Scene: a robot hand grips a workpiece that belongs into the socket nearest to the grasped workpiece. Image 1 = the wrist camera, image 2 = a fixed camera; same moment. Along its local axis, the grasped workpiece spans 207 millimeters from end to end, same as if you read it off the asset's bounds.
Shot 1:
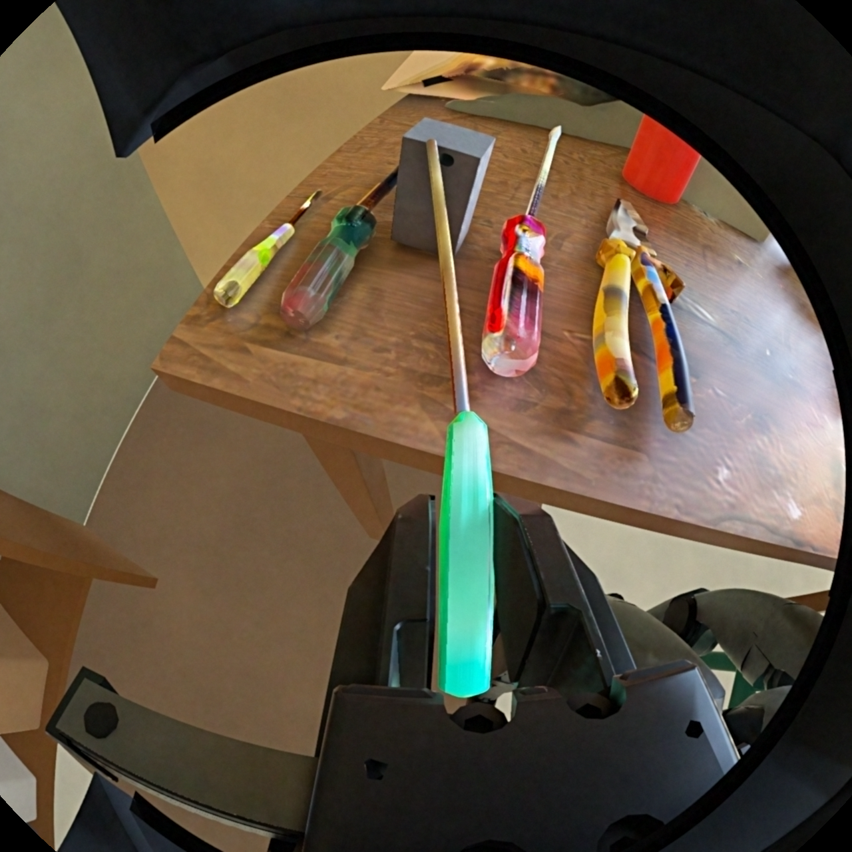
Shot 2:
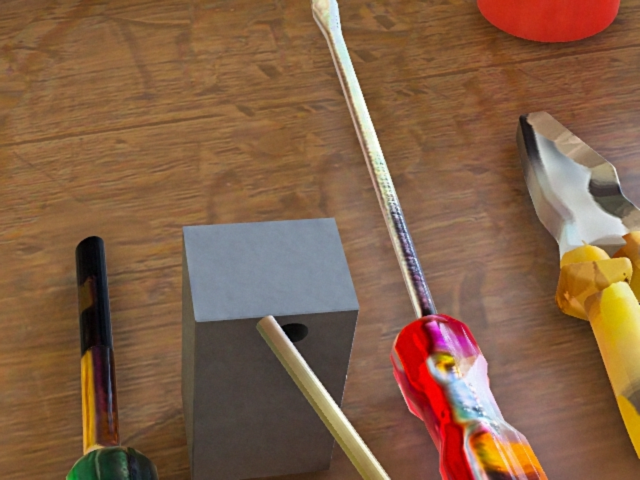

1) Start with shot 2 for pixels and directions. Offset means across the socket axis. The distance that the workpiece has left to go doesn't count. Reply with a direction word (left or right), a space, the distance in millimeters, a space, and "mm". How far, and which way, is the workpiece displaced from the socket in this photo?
left 5.8 mm
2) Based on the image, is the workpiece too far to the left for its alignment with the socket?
Yes
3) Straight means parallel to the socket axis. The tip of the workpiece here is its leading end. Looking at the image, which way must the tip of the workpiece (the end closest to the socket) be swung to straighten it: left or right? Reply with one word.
right
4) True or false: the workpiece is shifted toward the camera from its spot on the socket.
True
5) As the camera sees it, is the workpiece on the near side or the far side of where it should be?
the near side
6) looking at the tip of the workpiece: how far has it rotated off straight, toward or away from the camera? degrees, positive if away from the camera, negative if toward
-12°
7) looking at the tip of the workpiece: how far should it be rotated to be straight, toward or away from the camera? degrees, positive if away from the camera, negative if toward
+12°
